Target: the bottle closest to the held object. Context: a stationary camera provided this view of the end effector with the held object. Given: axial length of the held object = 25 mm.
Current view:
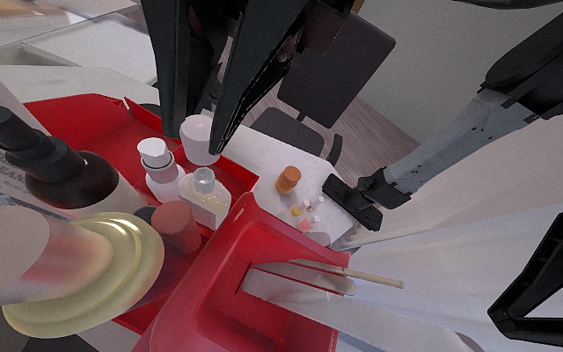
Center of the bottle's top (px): (204, 175)
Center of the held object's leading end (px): (203, 152)
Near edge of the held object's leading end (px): (204, 165)
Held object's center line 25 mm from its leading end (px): (200, 124)
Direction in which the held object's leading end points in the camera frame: [-0.32, 0.48, 0.82]
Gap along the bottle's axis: 31.3 mm
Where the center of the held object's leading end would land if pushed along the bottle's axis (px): (205, 175)
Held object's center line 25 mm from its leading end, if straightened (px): (201, 124)

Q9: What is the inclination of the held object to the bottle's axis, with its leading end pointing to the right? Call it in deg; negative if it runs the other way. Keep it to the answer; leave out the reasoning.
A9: 1

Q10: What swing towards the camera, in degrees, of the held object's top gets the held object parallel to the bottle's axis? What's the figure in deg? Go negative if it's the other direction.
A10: -1
